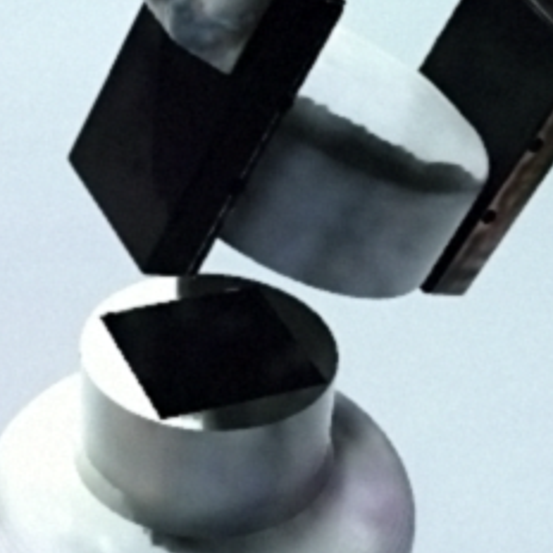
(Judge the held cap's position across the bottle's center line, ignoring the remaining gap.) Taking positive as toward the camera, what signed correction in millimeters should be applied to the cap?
+15.4 mm

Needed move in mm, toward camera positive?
15.4 mm

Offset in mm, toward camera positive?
-15.4 mm

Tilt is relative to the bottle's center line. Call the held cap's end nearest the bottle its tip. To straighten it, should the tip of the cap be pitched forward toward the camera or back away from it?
The tip should be pitched back away from the camera.

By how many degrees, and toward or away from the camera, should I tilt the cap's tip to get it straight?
4 degrees, away from the camera.

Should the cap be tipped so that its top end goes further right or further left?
left

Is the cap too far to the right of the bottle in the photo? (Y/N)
Y

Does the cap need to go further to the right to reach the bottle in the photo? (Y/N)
N

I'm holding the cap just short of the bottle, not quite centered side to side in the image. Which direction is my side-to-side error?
Rightward.
